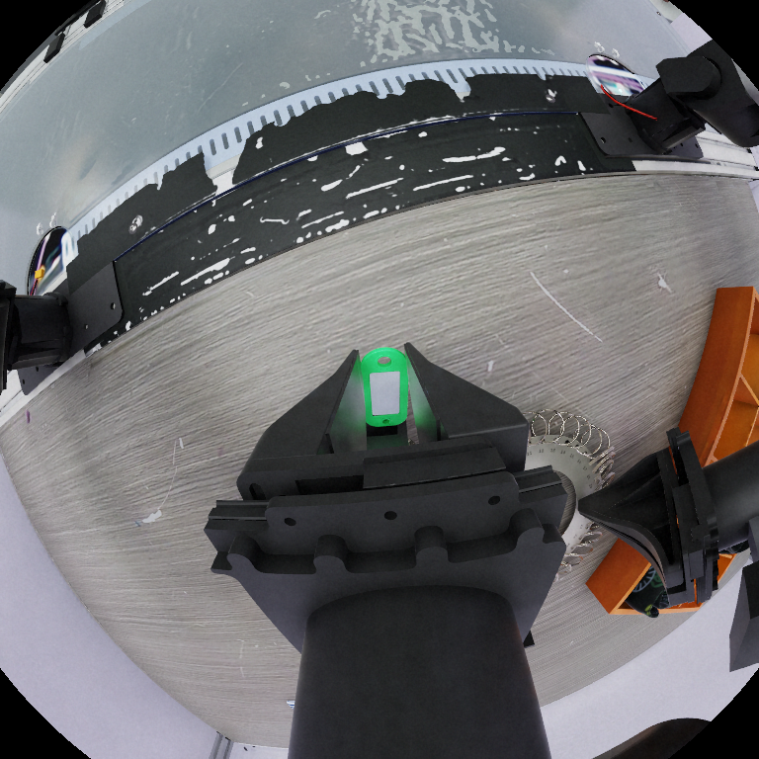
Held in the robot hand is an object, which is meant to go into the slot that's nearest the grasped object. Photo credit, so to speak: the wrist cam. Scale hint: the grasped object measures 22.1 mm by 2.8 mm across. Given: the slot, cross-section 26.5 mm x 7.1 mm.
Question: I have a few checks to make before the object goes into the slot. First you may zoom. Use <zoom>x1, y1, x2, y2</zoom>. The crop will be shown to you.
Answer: <zoom>320, 320, 460, 460</zoom>
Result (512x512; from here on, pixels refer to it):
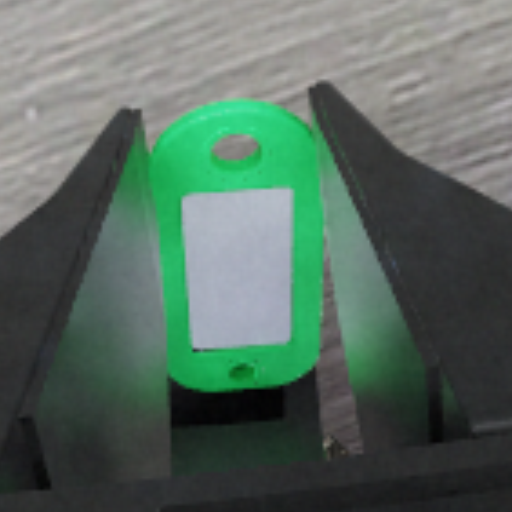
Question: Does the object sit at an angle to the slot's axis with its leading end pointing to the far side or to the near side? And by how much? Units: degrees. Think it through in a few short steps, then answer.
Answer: If it were straight, the object would be seen about 39° from end-on
It's seen about 41° from end-on
Its rear end leans 41 - 39 = 2° to the far side, so its leading end points to the near side
Answer: Near side, 2°
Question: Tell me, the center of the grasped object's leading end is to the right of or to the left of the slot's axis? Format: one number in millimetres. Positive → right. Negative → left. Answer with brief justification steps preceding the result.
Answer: Leading end at (242, 384), slot at (196, 407)
Gap along the axis ≈ 5.2 mm
Pushed straight in, it lands at (242, 406)
Its miss has a component of 46.3 px right
Scale that way ≈ 6.78 px/mm
Offset = 46.3 / 6.78 = 6.8 mm
Answer: 6.8
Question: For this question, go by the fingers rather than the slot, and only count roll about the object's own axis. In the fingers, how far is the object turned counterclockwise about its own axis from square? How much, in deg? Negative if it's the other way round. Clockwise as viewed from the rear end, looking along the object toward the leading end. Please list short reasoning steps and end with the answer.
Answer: Across its leading end, its midline runs from (186, 389) to (298, 380)
Square in the fingers, that would run from (186, 388) to (298, 381)
So it's rolled about 2° counterclockwise
Answer: 2
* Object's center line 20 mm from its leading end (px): (239, 285)
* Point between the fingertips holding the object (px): (237, 141)
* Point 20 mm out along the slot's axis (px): (191, 316)
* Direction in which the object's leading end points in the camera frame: [0.03, 0.75, 0.66]
